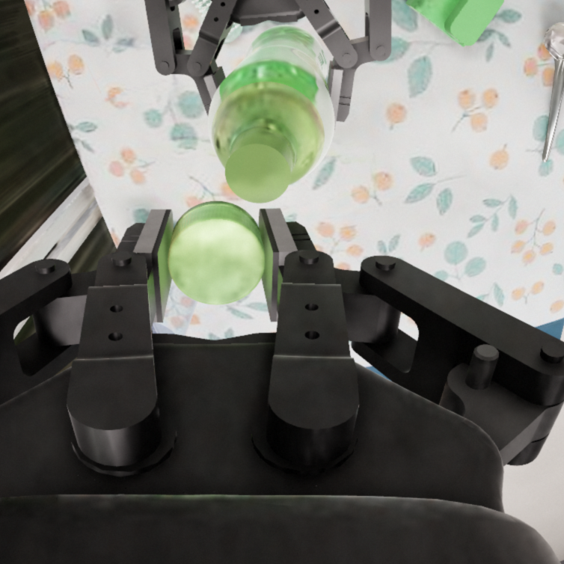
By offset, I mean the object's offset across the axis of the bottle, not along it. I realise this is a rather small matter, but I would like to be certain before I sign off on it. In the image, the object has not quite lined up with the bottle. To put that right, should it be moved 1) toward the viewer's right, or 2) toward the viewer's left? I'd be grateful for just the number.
1
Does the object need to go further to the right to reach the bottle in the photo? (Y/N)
Y
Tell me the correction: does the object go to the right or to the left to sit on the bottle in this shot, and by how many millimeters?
To the right, 6 millimeters
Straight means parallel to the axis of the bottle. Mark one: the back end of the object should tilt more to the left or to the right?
left
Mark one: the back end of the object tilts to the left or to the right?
right
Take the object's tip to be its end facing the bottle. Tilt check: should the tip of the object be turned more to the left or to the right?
right
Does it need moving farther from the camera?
No.
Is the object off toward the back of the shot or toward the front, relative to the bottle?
Toward the back
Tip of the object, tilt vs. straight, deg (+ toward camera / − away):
-15°
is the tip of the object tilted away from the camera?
yes
